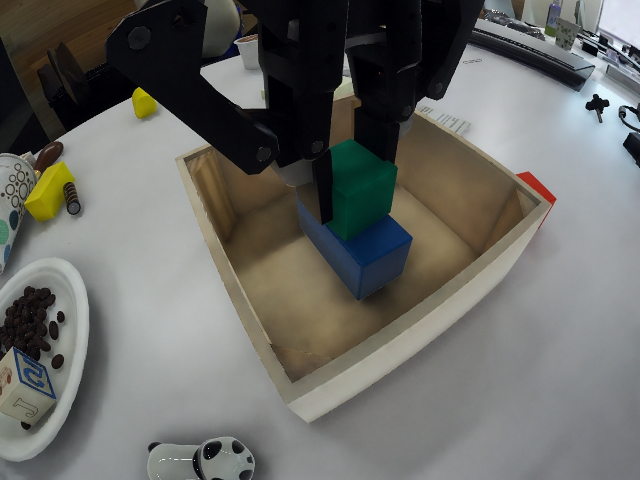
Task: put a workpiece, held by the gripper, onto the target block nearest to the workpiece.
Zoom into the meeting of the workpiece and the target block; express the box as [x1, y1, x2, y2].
[260, 130, 450, 320]
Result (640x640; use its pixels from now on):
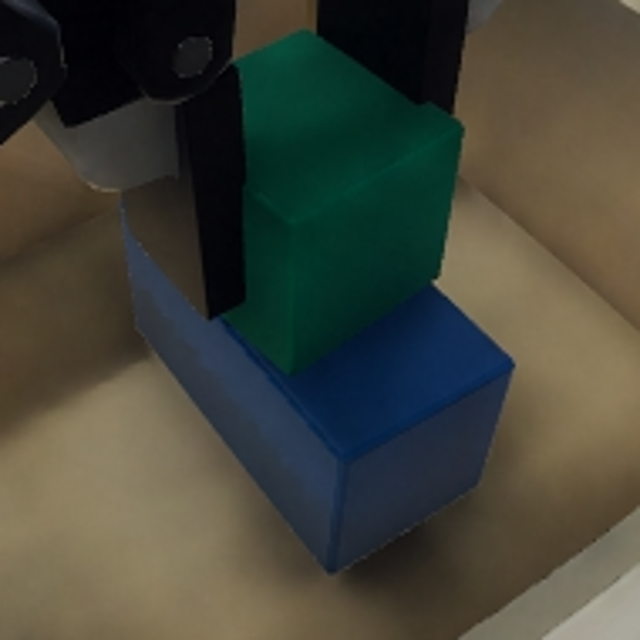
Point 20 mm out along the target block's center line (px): [304, 164]
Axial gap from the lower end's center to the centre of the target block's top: 1 mm
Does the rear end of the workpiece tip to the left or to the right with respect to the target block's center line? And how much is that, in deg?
0°
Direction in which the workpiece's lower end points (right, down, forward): [0.06, 0.62, 0.78]
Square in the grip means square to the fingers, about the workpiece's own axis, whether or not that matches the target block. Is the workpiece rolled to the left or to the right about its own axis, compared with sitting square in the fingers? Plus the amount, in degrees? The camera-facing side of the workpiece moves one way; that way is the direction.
Right, 5°
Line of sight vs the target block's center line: 44°
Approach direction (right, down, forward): [0.06, 0.63, 0.78]
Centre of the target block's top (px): [303, 271]
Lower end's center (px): [297, 265]
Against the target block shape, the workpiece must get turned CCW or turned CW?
CW
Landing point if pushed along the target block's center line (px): [297, 268]
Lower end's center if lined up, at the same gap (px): [303, 268]
